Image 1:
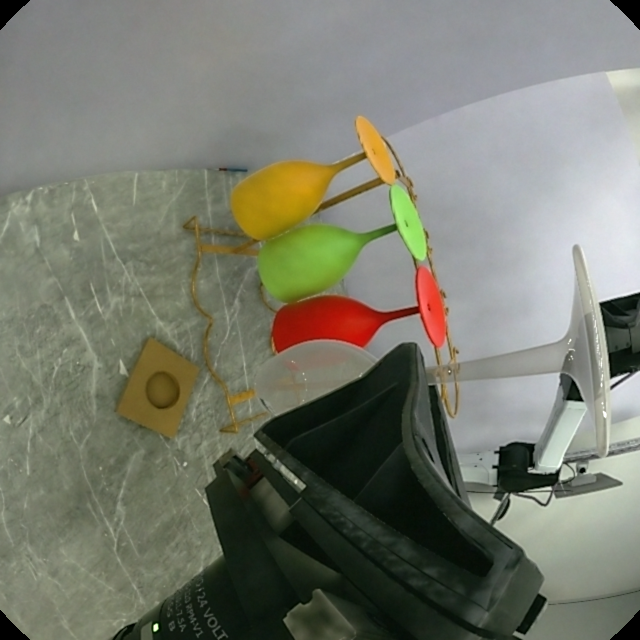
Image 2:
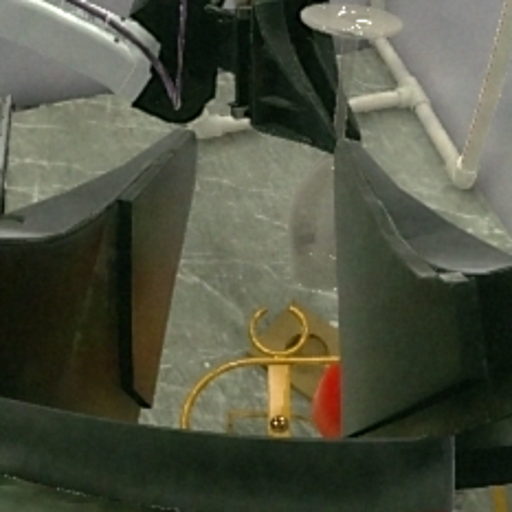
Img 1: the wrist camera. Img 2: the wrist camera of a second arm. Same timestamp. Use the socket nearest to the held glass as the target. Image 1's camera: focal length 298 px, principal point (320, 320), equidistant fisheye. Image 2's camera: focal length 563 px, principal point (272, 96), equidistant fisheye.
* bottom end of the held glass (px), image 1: (281, 386)
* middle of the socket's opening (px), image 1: (163, 390)
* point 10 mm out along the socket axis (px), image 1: (165, 390)
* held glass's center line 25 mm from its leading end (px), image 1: (296, 385)
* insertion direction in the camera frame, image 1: [-0.78, 0.19, 0.59]
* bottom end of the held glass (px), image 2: (318, 272)
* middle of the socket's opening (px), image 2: (306, 353)
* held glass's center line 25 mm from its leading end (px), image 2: (322, 249)
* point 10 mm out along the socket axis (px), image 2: (306, 349)
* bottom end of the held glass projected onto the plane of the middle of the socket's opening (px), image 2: (304, 364)
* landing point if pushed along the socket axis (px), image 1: (172, 389)
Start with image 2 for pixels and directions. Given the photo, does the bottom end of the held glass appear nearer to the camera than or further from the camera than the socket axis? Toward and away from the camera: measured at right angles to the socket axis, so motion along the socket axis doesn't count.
nearer
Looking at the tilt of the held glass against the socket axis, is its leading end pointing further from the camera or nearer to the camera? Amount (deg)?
18 deg nearer
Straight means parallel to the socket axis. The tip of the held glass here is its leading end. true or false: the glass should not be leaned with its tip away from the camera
false
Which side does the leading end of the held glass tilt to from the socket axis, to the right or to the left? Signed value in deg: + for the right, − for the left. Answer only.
-1
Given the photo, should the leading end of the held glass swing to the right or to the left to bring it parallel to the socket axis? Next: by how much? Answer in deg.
1 deg right
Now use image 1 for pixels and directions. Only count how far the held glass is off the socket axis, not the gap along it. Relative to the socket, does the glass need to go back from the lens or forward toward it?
Forward toward the lens, 14.2 mm.
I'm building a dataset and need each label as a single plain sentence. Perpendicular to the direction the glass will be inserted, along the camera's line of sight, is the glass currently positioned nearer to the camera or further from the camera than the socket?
It is positioned further from the camera.
